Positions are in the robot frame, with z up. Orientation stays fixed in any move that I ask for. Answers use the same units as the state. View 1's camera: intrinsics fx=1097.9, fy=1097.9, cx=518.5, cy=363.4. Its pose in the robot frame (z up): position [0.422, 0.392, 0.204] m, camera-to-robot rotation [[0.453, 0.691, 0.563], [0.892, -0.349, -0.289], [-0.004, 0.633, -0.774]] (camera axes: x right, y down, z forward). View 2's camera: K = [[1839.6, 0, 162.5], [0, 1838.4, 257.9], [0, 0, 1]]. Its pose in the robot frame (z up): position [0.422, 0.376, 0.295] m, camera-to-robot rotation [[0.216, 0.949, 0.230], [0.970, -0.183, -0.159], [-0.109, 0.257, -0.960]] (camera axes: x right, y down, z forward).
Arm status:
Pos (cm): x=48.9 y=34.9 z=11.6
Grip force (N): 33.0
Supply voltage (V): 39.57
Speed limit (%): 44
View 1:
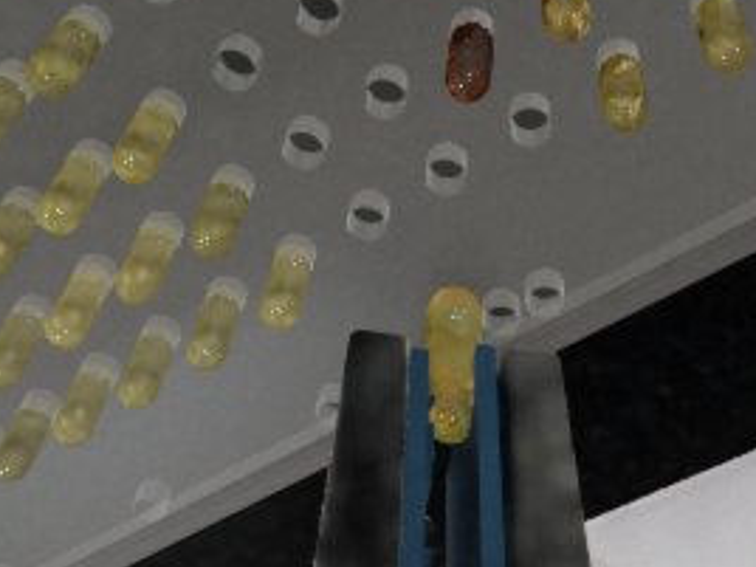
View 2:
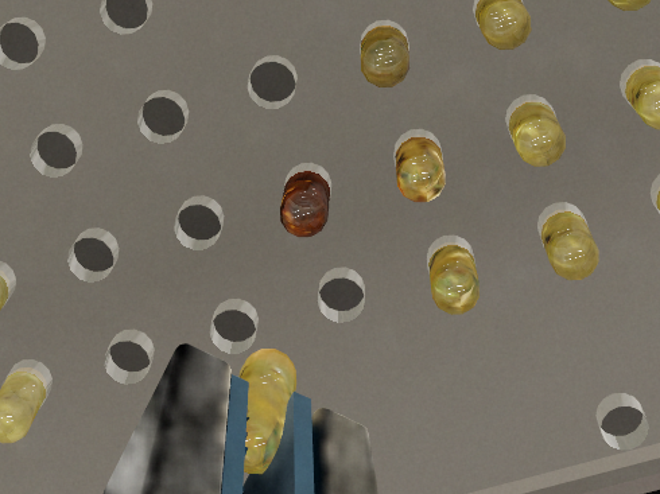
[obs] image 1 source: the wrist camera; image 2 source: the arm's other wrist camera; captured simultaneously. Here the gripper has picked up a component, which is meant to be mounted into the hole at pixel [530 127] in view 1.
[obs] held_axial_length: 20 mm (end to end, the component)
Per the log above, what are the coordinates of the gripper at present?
x=48.9 y=34.9 z=11.6
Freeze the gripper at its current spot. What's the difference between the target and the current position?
x=0.0 y=0.0 z=0.0
